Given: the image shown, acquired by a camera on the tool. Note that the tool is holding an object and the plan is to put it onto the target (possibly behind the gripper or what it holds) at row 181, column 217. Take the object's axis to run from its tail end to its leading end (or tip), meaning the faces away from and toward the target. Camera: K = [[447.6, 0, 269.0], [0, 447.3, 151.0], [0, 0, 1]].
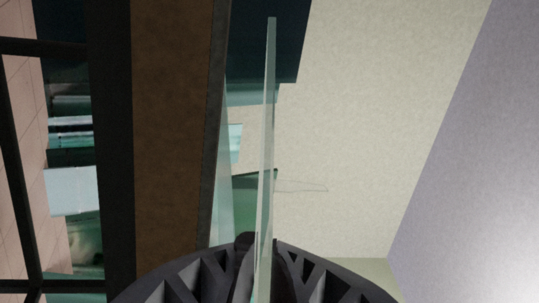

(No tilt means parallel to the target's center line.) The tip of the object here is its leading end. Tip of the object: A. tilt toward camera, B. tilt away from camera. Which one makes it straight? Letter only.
A
